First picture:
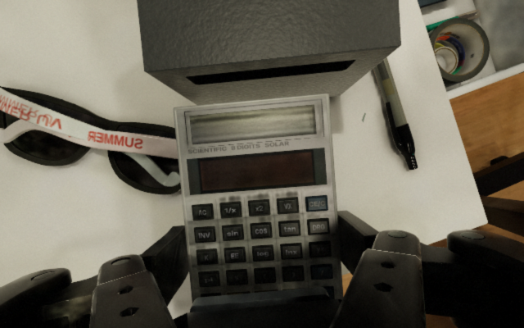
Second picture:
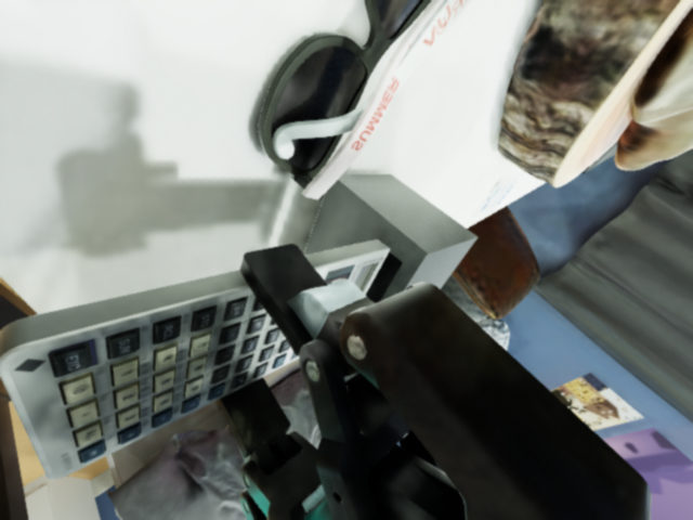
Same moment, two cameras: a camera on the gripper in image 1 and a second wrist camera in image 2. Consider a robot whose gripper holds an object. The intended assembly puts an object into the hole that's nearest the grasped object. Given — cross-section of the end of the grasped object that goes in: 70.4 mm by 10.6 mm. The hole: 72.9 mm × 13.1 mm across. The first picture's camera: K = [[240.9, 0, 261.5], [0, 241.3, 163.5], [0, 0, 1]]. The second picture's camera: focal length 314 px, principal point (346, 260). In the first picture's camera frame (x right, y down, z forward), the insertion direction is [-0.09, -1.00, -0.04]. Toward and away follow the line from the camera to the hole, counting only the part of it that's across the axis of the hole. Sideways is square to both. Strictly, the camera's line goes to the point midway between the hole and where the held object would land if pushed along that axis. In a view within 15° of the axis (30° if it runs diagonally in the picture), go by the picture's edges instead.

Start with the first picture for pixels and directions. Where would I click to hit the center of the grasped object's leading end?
(250, 102)
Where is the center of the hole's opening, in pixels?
(269, 73)
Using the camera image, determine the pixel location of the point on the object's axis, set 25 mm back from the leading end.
(255, 155)
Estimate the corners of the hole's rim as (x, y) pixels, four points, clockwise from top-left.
(185, 76), (356, 59), (346, 70), (194, 85)
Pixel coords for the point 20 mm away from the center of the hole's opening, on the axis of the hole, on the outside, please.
(273, 117)
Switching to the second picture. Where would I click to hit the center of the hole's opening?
(368, 301)
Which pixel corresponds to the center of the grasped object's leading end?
(358, 292)
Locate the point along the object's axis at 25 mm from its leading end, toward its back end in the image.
(325, 304)
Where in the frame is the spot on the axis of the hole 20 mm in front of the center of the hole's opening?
(344, 311)
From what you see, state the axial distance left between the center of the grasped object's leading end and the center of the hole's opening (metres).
0.0115
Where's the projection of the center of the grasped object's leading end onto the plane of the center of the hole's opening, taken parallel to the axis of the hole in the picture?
(371, 286)
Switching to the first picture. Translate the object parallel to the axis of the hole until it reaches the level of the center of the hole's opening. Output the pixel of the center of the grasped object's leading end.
(248, 77)
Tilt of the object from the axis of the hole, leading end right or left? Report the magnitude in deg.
0°
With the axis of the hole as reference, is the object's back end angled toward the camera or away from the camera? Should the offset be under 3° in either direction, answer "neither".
neither
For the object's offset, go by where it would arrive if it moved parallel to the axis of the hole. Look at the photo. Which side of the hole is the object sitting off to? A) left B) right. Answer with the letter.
A
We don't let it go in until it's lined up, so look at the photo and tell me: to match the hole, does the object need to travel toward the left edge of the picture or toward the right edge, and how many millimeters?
Toward the right edge, 9.7 mm
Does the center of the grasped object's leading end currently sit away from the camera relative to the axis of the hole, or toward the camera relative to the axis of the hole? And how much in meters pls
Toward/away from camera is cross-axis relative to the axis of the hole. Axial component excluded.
0.0030 m away
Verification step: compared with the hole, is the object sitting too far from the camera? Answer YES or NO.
YES
